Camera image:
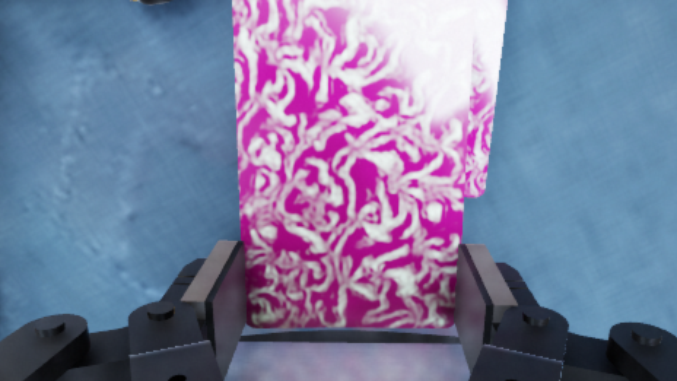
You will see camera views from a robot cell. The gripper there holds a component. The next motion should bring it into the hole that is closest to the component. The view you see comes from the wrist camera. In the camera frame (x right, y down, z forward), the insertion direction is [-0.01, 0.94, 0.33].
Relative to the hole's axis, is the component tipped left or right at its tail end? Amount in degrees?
0°

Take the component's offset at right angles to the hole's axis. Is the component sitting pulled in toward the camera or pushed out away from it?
Pulled in toward the camera, 4.4 mm.

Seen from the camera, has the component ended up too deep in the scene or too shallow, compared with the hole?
Too shallow

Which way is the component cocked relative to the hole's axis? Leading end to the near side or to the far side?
Near side

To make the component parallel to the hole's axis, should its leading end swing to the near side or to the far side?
Far side

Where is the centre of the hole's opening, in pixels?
(349, 336)

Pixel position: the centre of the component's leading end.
(350, 327)

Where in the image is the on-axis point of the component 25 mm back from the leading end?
(351, 238)

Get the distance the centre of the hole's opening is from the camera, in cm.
16.6 cm

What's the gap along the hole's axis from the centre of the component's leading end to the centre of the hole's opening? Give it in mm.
5.4 mm

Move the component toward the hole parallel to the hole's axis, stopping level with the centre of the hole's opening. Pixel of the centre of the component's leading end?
(350, 345)

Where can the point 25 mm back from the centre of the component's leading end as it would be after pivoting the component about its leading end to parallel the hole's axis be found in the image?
(351, 242)

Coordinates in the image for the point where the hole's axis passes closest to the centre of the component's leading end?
(350, 319)

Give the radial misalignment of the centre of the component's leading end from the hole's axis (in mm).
4.4
